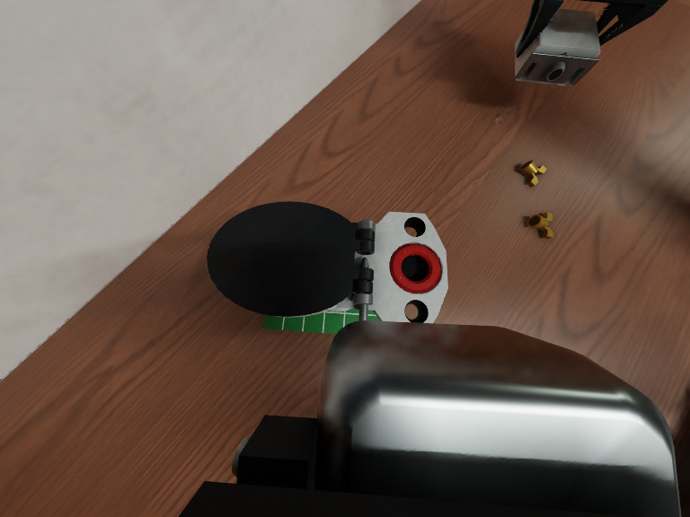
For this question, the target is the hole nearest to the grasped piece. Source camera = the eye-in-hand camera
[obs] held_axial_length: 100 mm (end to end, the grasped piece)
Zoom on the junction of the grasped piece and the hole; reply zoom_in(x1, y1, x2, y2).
zoom_in(320, 220, 420, 320)
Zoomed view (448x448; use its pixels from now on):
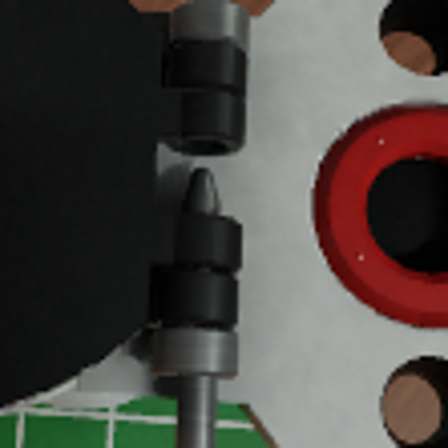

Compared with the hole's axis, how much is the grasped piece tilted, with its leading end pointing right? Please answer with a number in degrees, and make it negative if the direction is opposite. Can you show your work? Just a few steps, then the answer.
Leading end at (202, 167)
30 mm back along its center line: (197, 356)
If it were straight, that would be at (193, 356)
The difference has a component of 3.7 px right
At about 6.62 px/mm, that's 3.7 / 6.62 = 0.6 mm
Its tail end leans asin(0.6 / 30) = 1° that way, so its leading end points left
Answer: -1
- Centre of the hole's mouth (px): (204, 147)
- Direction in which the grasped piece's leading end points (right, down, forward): [0.05, -0.97, 0.24]
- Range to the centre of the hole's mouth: 14.5 cm
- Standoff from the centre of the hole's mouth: 2.9 mm
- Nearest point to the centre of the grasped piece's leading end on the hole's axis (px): (203, 164)
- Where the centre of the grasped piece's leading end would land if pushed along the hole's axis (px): (203, 149)
